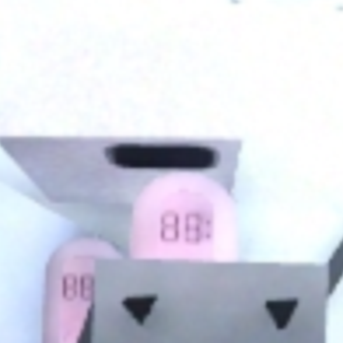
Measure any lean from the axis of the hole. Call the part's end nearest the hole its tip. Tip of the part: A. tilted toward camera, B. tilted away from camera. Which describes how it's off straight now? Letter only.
B
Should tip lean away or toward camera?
toward
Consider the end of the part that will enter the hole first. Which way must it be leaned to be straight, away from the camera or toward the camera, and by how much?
Toward the camera, 7.7°
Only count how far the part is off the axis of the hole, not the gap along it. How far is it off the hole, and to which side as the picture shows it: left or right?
7 mm to the right
